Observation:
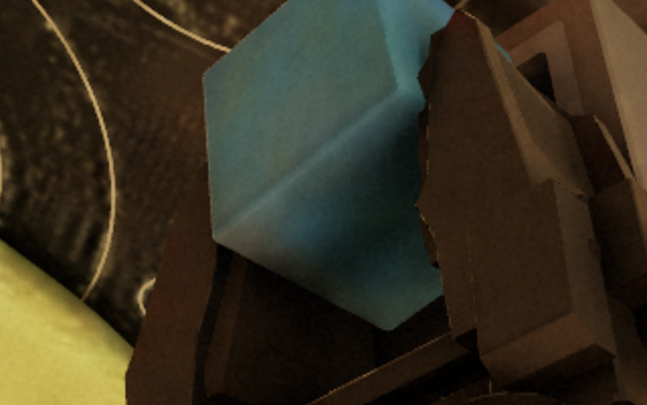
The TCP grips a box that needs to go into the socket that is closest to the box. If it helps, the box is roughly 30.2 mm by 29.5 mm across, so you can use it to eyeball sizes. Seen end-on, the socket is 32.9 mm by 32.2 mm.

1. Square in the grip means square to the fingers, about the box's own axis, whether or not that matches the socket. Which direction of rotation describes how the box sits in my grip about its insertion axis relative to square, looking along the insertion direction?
Counterclockwise

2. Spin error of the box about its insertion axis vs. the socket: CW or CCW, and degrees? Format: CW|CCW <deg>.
CCW 8
